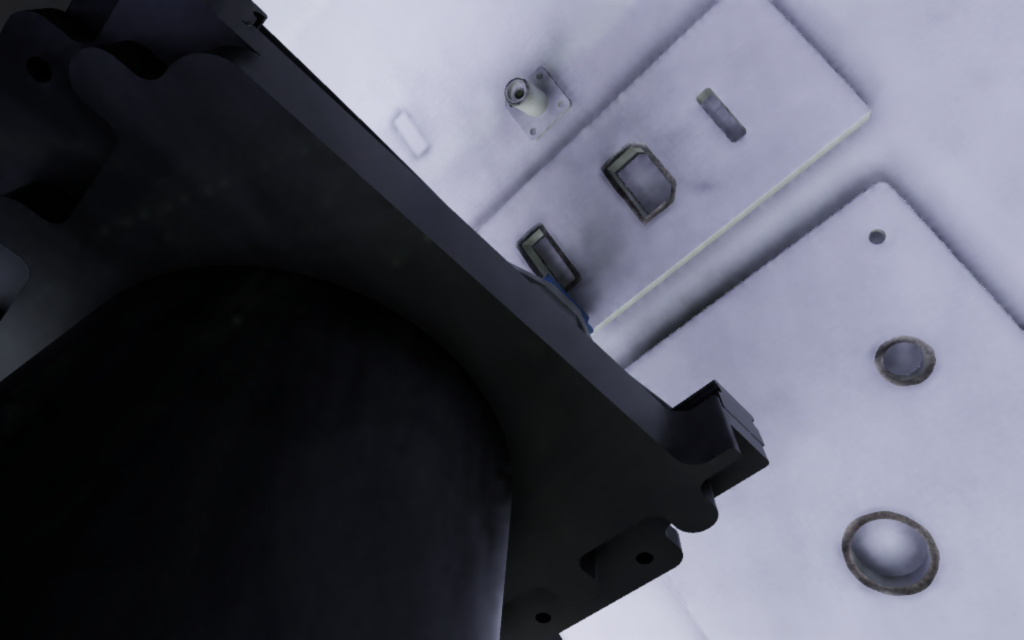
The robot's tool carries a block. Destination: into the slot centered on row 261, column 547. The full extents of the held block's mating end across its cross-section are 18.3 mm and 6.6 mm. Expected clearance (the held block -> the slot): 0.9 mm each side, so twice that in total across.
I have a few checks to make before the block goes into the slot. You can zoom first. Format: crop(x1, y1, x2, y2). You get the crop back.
crop(430, 210, 680, 460)
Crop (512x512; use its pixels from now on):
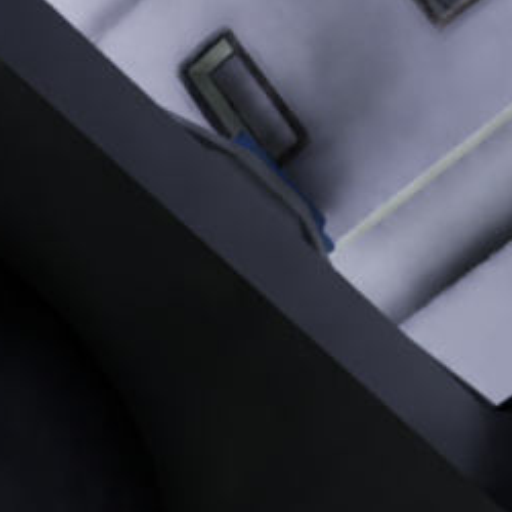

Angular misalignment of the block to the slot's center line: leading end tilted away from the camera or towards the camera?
Away

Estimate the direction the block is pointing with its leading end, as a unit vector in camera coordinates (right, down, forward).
[0.19, -0.36, 0.92]

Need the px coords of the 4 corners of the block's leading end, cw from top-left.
[210, 157], [243, 129], [326, 219], [293, 246]

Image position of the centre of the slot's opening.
[240, 104]

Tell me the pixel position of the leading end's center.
[268, 188]

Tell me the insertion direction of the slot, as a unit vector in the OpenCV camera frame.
[0.44, -0.05, 0.90]

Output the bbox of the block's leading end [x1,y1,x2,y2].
[210, 129, 326, 246]

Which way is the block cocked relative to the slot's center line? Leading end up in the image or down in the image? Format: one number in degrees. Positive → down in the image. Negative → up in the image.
-17.7

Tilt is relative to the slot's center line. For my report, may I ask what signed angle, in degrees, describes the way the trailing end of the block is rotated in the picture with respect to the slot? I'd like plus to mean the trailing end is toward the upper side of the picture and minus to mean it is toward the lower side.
-17.7°

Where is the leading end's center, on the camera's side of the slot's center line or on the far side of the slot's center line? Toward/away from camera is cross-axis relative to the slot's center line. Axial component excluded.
Camera's side

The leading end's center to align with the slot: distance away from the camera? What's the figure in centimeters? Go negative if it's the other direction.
0.69

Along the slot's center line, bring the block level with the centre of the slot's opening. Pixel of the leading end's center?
[281, 187]

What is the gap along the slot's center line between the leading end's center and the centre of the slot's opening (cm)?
0.51 cm
